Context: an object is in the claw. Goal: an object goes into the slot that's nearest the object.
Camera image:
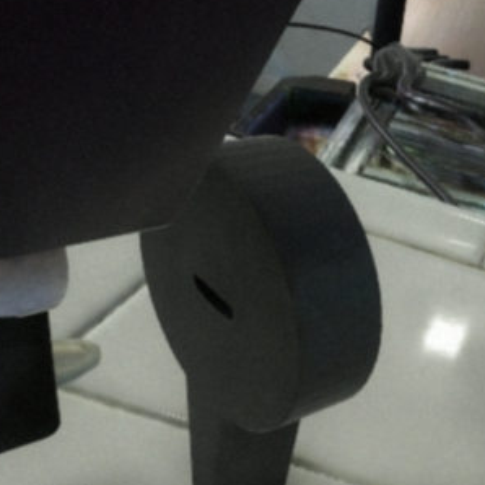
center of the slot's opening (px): (212, 297)
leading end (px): (99, 350)
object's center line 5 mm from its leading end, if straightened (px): (66, 359)
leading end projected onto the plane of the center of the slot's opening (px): (212, 318)
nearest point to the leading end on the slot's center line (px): (97, 328)
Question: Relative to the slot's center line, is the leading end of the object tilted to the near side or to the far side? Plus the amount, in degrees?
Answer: 1° to the near side
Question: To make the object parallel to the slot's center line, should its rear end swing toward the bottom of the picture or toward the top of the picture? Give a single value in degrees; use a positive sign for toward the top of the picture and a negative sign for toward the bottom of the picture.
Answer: 1
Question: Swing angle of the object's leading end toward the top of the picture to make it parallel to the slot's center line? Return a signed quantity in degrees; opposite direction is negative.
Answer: -1
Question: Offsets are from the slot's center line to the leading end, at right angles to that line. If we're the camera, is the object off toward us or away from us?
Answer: away from us
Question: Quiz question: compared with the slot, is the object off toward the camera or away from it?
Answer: Away from it
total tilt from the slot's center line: 2°
